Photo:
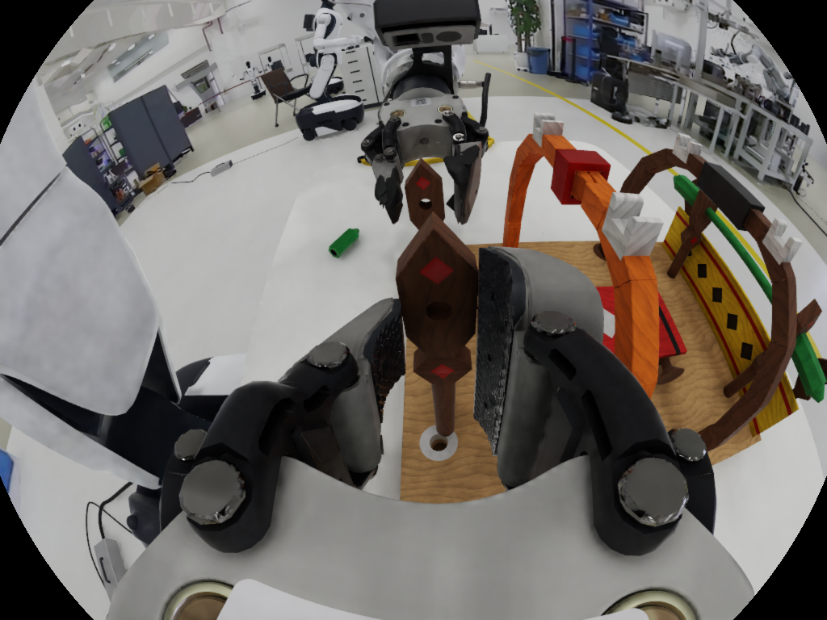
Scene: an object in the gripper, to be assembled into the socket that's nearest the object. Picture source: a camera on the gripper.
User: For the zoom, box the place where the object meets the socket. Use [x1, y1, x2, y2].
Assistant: [390, 380, 490, 480]
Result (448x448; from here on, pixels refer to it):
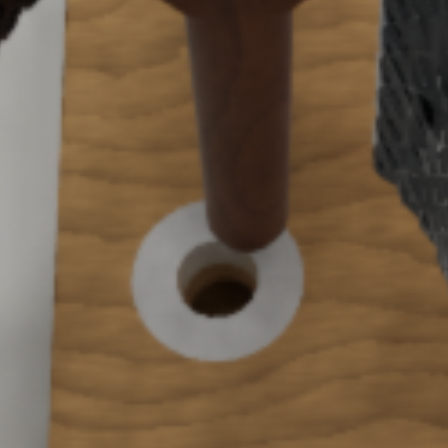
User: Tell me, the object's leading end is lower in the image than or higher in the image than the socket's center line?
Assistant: Higher
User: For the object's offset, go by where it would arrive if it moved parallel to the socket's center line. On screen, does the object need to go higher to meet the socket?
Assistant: No
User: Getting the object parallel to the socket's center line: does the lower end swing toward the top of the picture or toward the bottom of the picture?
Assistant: Up
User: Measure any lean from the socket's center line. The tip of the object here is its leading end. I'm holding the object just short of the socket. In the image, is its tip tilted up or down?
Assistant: Down
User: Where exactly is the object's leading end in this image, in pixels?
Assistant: (247, 224)
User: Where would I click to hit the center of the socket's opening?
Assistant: (217, 278)
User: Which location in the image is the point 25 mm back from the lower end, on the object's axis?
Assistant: (244, 146)
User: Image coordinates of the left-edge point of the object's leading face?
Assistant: (212, 225)
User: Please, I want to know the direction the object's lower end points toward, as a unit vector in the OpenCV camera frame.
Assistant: [0.10, 0.71, 0.70]
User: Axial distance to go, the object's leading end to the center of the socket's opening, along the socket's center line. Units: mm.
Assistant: Can't tell exactly when looking along the axis: probably 3 to 23 mm. A look from the side would help.
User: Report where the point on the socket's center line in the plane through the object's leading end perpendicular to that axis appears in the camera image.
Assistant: (214, 266)
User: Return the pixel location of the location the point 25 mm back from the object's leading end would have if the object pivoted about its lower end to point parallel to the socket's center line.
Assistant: (240, 167)
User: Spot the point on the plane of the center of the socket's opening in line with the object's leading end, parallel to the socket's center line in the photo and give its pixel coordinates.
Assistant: (249, 238)
